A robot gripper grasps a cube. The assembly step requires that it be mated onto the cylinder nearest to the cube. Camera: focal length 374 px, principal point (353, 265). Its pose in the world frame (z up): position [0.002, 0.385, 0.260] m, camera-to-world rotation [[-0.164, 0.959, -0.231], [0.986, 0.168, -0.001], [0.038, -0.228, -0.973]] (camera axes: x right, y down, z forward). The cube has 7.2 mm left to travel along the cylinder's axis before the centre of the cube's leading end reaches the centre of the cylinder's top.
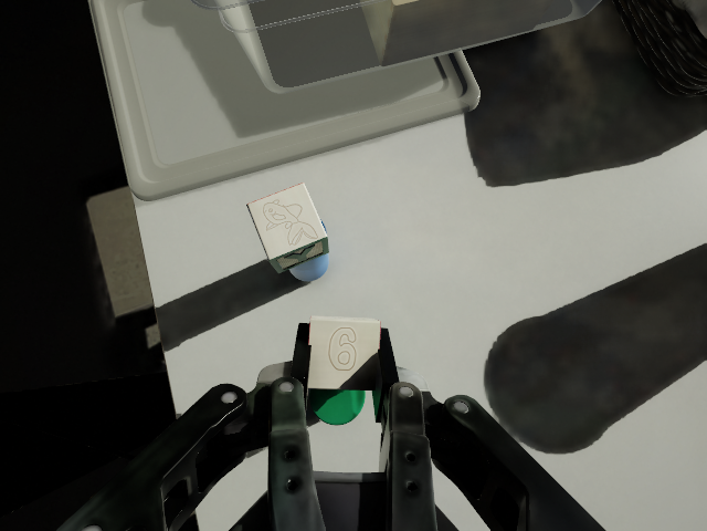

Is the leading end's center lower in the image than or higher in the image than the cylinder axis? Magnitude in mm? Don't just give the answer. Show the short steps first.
Leading end at (339, 346), cylinder at (337, 394)
Gap along the axis ≈ 7.2 mm
Pushed straight on, it lands at (339, 346)
Its miss has a component of 48.0 px up in the image
Scale that way ≈ 2.02 px/mm
Offset = 48.0 / 2.02 = 23.8 mm
Final answer: Higher, 23.8 mm
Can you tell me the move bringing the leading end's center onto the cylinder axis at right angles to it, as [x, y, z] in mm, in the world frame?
[23.5, 2.9, 0.0]
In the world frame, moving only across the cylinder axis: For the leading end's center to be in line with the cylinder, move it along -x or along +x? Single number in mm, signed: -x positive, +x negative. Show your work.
Move right ≈ -0.9 mm, along [-0.16, 0.99, 0.00]
Move down in the image ≈ 23.7 mm, along [0.99, 0.16, 0.00]
x: -0.9 × -0.16 + 23.7 × 0.99 = 23.6 mm
Final answer: -23.6
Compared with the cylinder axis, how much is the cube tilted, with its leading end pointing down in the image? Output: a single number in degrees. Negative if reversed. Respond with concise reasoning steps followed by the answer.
Leading end at (339, 346)
30 mm back along its center line: (343, 355)
If it were straight, that would be at (339, 345)
The difference has a component of 9.8 px down in the image
At about 2.43 px/mm, that's 9.8 / 2.43 = 4.0 mm
Its tail end leans asin(4.0 / 30) = 8° that way, so its leading end points up in the image
Final answer: -8
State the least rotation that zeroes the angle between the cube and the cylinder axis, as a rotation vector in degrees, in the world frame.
[5, -7, 0]
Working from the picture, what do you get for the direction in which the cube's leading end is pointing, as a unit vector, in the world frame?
[-0.12, -0.08, -0.99]
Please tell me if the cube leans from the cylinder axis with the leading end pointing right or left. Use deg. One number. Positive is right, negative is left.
-3
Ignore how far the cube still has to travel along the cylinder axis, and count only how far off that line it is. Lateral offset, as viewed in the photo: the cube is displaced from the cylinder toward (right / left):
Right
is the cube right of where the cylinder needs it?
yes
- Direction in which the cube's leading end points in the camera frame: [-0.10, 0.09, 0.99]
